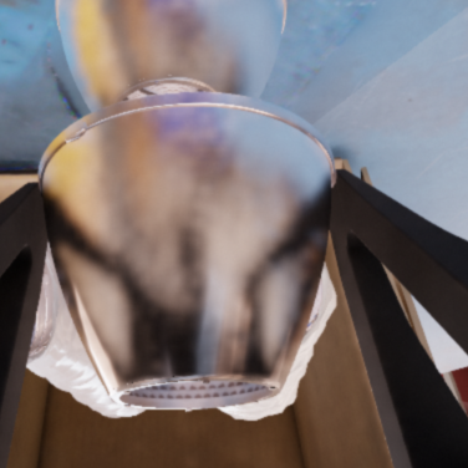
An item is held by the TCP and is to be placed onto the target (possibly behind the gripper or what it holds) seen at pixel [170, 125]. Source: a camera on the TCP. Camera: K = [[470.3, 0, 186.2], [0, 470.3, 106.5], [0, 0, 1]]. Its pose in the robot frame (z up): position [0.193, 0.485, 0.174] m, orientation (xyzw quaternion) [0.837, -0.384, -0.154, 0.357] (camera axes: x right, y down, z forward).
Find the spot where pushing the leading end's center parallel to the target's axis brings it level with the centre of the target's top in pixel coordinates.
x=186, y=152

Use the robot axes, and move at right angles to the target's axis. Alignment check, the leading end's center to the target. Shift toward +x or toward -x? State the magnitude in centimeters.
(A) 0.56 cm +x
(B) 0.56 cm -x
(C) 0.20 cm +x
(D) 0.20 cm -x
A

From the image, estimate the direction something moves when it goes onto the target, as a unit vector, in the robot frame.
[0.00, 0.00, -1.00]

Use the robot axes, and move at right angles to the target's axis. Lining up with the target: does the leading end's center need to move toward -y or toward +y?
+y

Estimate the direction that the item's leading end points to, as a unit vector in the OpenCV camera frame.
[-0.04, -0.76, 0.64]

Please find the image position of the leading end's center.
x=187, y=186

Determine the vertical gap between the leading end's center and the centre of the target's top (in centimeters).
1.07 cm

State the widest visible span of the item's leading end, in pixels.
295 px

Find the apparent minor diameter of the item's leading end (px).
156 px

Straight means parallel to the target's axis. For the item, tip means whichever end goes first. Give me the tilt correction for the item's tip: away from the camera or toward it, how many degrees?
Away from the camera, 4°

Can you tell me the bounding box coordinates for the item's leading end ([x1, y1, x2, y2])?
[38, 90, 333, 246]

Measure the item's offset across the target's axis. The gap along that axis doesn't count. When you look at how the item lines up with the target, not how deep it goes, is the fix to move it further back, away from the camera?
No

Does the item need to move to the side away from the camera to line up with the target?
No
